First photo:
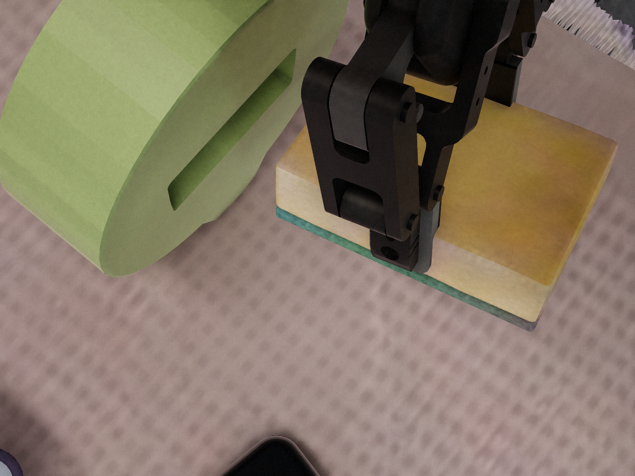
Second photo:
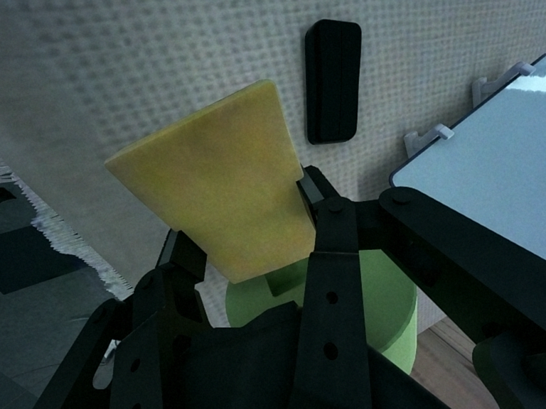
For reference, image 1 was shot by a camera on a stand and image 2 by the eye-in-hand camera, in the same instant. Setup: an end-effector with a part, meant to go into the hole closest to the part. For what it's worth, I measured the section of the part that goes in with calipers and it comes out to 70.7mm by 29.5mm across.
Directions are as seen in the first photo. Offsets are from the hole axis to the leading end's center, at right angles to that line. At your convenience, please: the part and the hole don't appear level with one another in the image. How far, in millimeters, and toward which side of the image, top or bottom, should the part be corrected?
Toward the bottom, 20.3 mm
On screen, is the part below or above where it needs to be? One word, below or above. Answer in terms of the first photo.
above
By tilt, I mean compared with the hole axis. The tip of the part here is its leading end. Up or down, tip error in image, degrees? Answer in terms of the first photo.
Down 14°
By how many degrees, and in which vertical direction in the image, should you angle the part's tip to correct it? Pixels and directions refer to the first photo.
14° up
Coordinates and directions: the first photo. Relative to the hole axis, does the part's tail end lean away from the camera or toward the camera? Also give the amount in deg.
Toward, 10°
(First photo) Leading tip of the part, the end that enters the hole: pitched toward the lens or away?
Away
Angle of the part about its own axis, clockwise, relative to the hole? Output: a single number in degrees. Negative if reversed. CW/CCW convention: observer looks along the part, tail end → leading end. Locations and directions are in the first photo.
15
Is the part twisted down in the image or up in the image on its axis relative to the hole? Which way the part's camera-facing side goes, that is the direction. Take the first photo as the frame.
Up
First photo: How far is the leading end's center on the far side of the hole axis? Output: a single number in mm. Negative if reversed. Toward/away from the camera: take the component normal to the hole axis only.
5.6
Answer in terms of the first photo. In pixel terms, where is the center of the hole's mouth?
(234, 130)
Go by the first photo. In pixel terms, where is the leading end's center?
(320, 128)
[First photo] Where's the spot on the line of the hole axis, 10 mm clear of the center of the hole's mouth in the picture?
(254, 146)
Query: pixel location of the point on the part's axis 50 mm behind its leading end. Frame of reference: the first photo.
(443, 179)
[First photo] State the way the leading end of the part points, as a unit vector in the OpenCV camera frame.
[-0.87, -0.40, 0.28]
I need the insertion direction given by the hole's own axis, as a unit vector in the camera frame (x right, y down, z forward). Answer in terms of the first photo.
[-0.78, -0.62, 0.10]
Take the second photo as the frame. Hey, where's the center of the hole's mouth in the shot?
(306, 264)
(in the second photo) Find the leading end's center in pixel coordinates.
(276, 253)
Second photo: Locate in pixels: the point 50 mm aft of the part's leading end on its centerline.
(245, 204)
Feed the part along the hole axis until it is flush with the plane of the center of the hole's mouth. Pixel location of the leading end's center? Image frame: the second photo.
(284, 276)
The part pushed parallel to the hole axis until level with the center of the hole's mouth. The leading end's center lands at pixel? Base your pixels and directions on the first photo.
(270, 89)
